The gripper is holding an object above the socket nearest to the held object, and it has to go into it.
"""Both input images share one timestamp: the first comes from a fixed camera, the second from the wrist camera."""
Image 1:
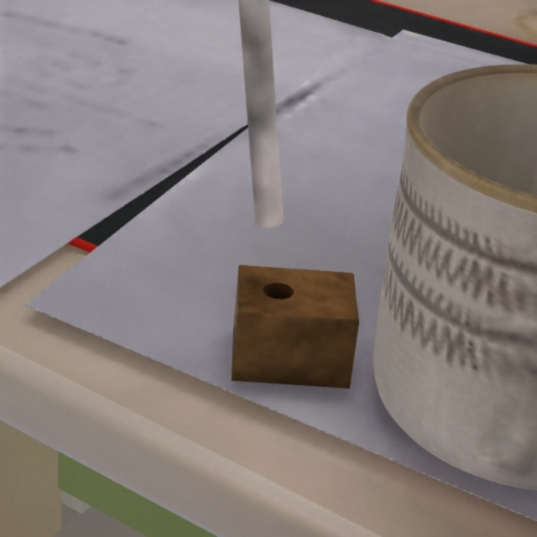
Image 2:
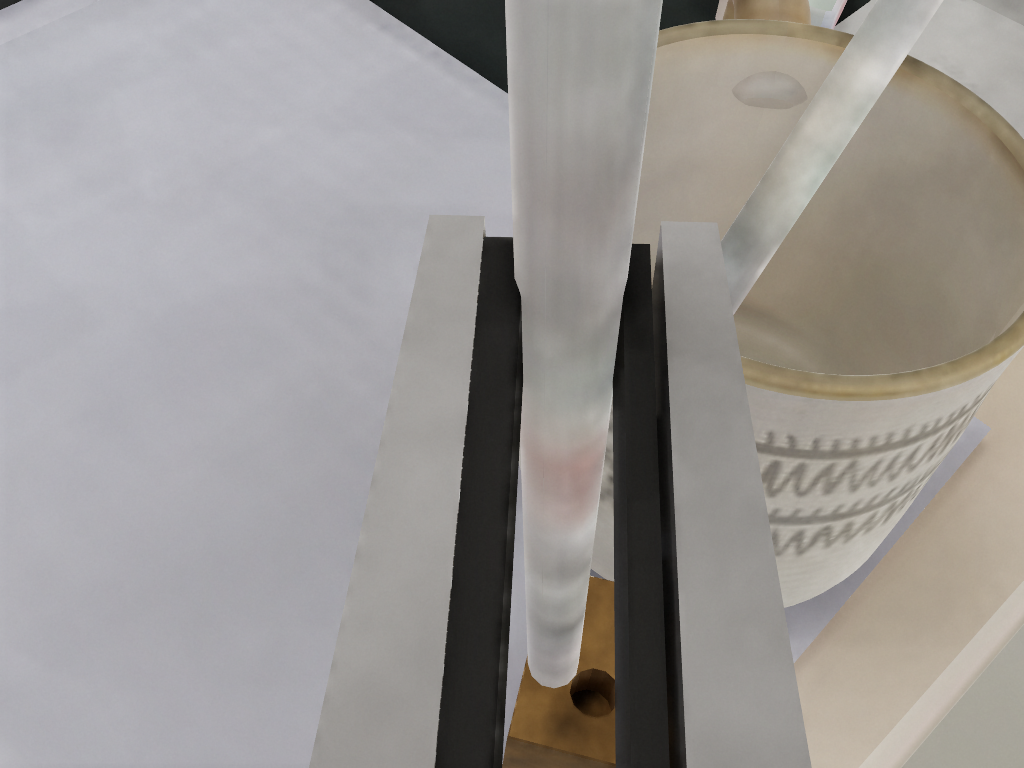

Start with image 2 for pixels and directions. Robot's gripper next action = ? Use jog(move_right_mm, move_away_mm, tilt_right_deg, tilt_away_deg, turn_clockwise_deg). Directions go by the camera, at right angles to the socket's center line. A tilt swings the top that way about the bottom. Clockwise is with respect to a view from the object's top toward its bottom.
jog(7.8, 4.4, 2, 9, 0)
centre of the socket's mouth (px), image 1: [278, 290]
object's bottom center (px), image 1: [269, 223]
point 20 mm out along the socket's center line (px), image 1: [285, 228]
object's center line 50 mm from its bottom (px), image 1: [257, 50]
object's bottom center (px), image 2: [553, 665]
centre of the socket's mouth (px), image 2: [594, 692]
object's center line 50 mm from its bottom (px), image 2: [558, 556]
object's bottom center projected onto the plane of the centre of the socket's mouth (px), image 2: [544, 702]
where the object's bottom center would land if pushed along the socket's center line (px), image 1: [264, 274]
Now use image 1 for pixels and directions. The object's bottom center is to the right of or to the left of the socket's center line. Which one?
left
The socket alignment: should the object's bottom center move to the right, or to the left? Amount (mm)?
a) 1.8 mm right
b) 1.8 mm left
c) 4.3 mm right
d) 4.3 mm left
c
